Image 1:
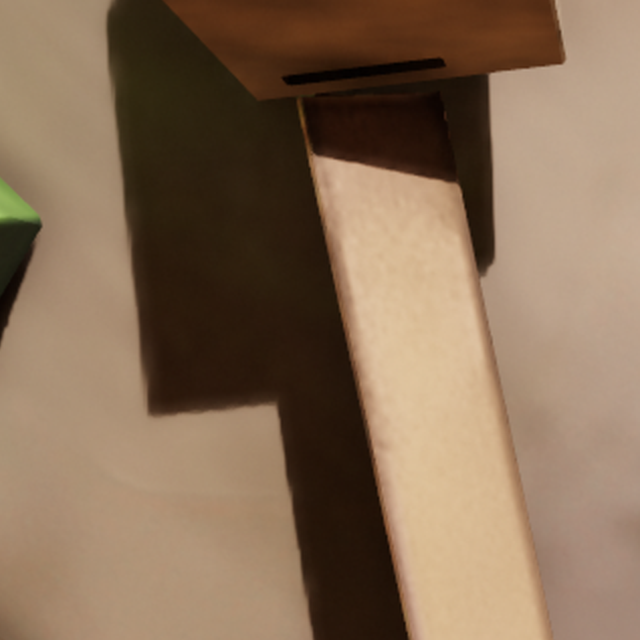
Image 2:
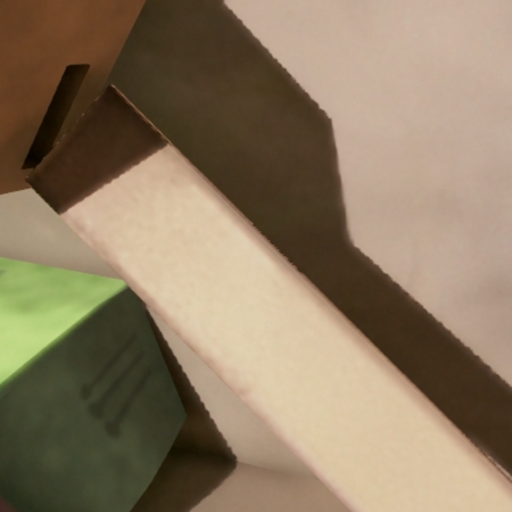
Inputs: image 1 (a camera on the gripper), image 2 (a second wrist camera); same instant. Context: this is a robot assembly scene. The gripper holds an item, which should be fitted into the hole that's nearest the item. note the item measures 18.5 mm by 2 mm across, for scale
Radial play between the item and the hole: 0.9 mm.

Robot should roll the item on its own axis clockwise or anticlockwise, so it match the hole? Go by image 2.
anticlockwise

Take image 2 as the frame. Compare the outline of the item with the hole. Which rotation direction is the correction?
Counterclockwise

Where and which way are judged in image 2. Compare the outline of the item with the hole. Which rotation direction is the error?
Clockwise

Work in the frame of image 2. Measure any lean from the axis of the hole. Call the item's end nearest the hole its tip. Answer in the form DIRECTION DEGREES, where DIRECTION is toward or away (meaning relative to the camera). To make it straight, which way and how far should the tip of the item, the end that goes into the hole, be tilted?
toward 4

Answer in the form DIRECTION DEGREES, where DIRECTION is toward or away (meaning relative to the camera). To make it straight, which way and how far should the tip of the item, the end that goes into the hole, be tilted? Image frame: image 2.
toward 4

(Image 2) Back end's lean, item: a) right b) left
a

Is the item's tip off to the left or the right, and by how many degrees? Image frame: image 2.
The left, 3°
